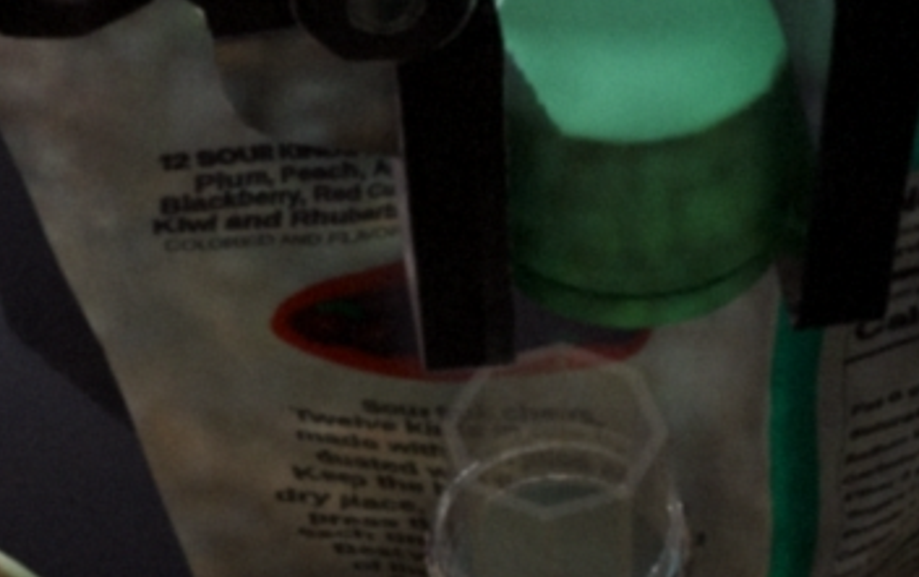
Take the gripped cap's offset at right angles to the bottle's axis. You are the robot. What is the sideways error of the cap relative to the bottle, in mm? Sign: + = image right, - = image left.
+7.5 mm
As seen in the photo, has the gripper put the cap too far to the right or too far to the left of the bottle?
It has put it too far to the right.
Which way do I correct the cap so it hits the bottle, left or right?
left
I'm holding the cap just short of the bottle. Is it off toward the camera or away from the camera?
It's off toward the camera.
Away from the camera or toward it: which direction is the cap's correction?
Away from the camera.
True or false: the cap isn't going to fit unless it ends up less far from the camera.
False
